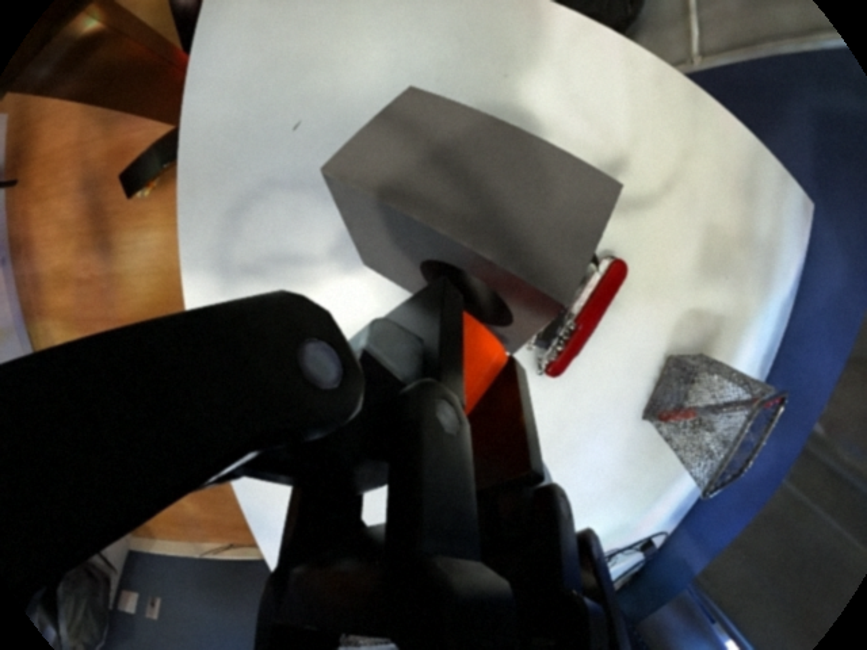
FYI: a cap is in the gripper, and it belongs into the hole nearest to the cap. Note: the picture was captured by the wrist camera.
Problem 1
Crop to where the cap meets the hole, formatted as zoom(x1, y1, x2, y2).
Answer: zoom(370, 220, 590, 440)
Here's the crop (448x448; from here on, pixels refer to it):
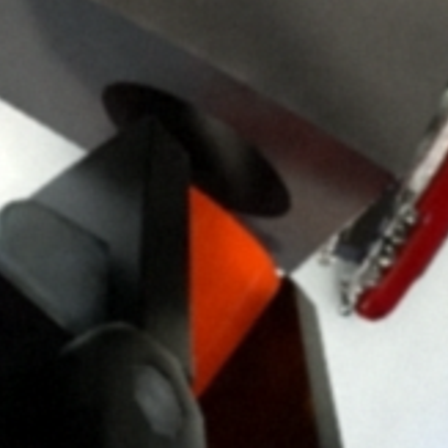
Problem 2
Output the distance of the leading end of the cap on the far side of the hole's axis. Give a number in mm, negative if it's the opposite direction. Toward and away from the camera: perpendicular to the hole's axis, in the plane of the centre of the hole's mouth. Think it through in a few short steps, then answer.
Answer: Leading end at (195, 228), hole at (193, 154)
Gap along the axis ≈ 6.4 mm
Pushed straight in, it lands at (220, 189)
Its miss has a component of 15.2 px farther from the camera
Scale that way ≈ 2.43 px/mm
Offset = 15.2 / 2.43 = 6.3 mm
=> 6.3
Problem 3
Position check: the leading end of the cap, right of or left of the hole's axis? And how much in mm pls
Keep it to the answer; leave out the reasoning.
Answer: right, 5.5 mm
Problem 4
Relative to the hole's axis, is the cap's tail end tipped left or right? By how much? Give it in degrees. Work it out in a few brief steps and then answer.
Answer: Leading end at (195, 228)
10 mm back along its center line: (150, 287)
If it were straight, that would be at (155, 291)
The difference has a component of 6.4 px left
At about 7.67 px/mm, that's 6.4 / 7.67 = 0.8 mm
Its tail end leans asin(0.8 / 10) = 5° that way, so its leading end points right
=> left, 5 degrees
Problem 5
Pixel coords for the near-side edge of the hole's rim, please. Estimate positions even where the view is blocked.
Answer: (213, 116)
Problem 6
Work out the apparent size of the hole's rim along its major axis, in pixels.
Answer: 221 px
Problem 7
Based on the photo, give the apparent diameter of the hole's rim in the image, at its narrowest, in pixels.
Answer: 74 px
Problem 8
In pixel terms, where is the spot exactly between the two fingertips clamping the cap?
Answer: (172, 253)
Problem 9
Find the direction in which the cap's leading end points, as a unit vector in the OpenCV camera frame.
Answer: [0.61, -0.76, 0.24]
